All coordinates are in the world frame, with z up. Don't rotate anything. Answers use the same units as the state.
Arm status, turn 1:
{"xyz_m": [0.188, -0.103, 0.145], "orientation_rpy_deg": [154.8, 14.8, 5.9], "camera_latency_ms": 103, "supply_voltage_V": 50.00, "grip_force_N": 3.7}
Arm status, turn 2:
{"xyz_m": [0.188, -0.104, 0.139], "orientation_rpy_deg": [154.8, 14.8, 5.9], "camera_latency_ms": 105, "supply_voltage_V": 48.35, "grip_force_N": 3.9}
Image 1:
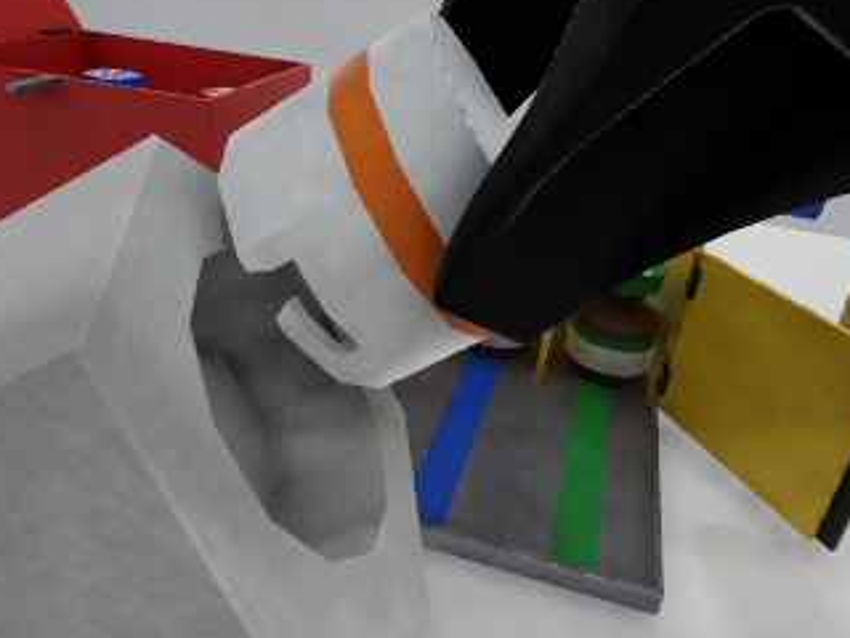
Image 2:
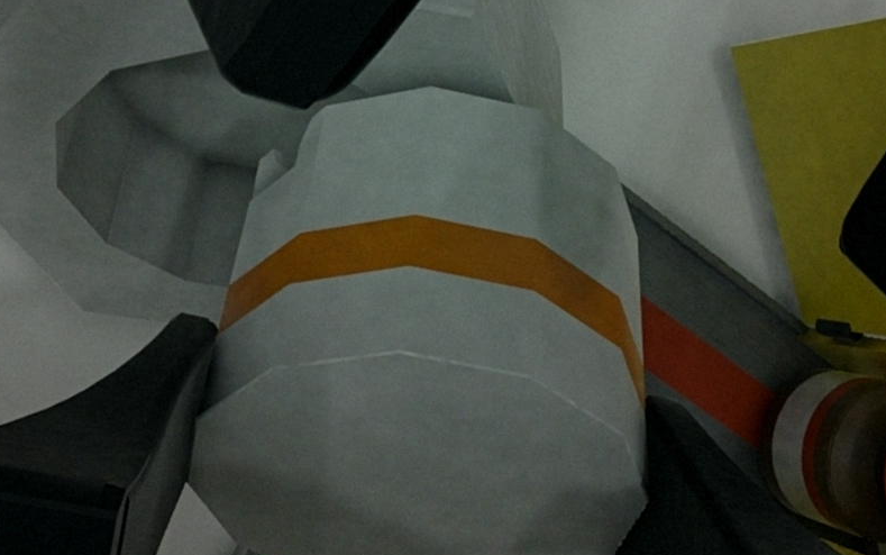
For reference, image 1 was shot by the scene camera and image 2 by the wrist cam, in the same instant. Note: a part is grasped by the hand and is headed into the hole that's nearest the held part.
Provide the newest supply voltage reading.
48.35 V
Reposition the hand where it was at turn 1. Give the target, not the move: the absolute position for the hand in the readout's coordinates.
[0.188, -0.103, 0.145]
